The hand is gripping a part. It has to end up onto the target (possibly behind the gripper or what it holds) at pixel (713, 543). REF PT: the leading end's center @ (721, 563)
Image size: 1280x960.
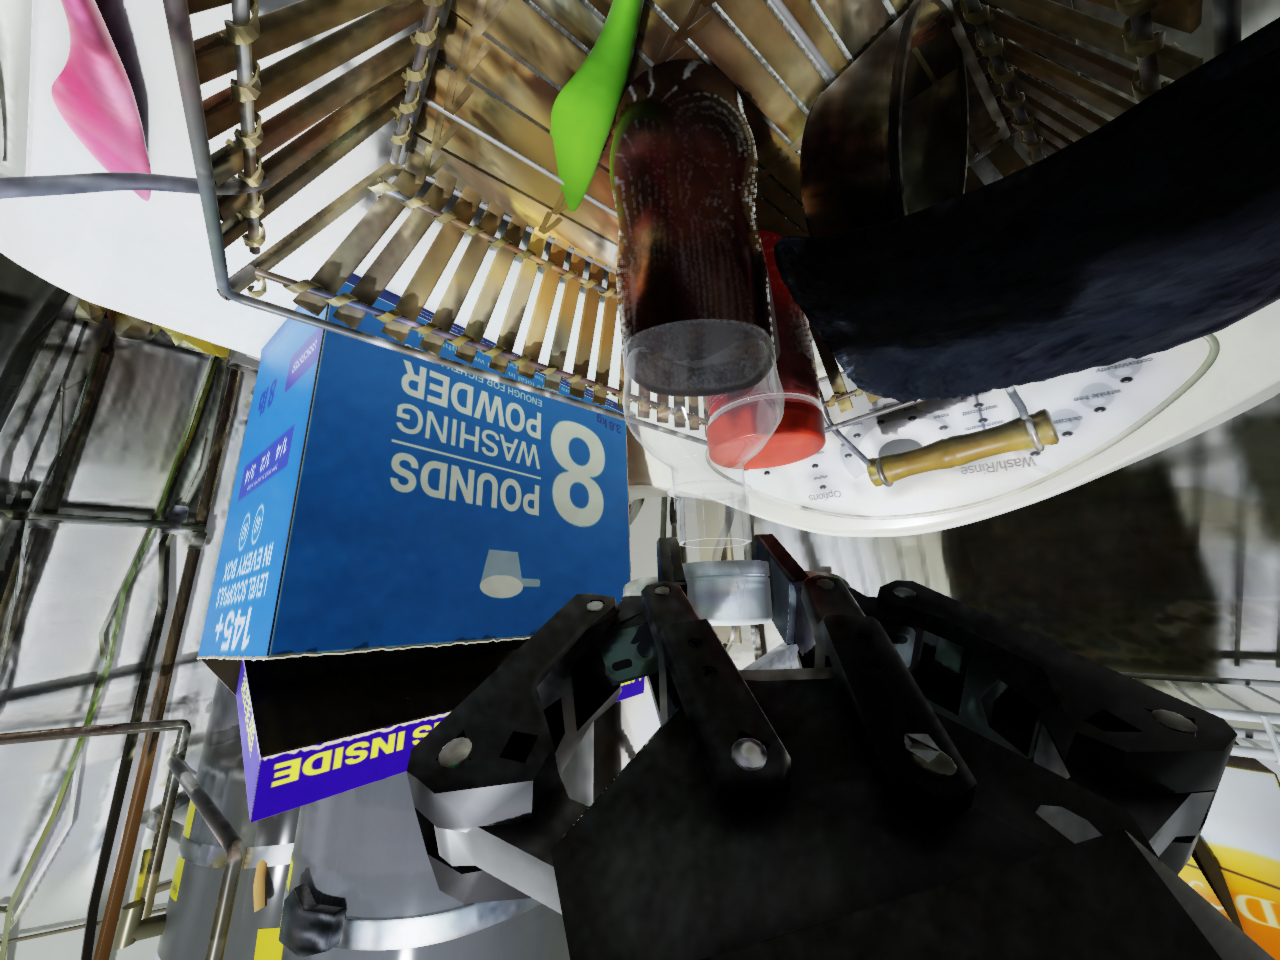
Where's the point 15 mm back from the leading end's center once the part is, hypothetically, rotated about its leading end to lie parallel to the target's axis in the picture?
(724, 609)
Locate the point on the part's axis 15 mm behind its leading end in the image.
(725, 609)
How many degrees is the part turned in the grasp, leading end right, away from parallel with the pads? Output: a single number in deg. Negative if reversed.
1
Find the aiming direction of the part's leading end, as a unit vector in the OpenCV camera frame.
[-0.02, -0.97, 0.26]
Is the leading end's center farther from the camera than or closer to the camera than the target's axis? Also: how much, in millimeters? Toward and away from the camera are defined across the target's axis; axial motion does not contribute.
Can't tell exactly from this view: probably between 14.0 mm closer and 2.0 mm closer. A closer look or another angle would help.
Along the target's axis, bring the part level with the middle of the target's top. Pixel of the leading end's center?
(720, 541)
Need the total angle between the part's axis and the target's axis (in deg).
1°
